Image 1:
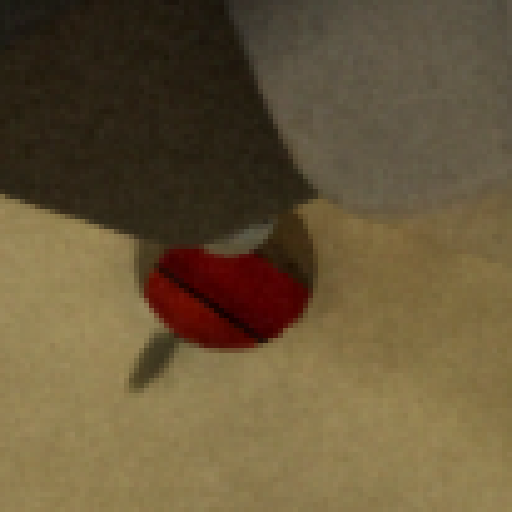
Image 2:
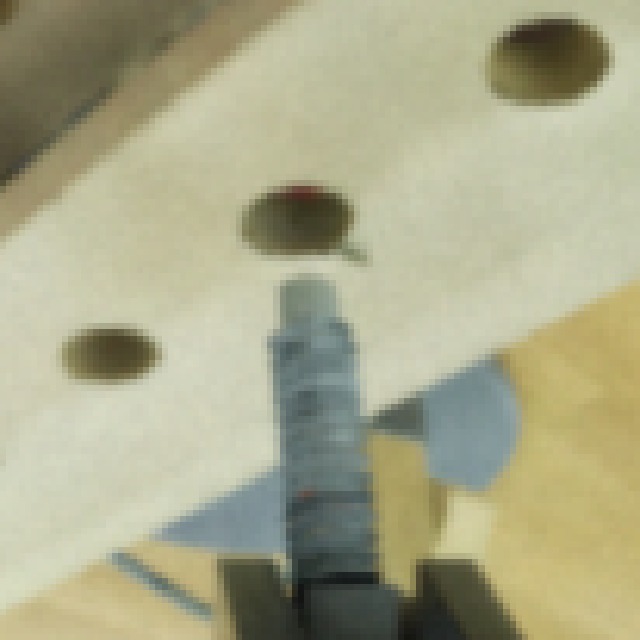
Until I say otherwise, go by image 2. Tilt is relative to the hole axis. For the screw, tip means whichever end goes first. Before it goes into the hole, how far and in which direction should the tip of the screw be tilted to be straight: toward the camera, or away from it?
9.2° away from the camera
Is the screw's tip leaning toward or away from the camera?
It's leaning toward the camera.
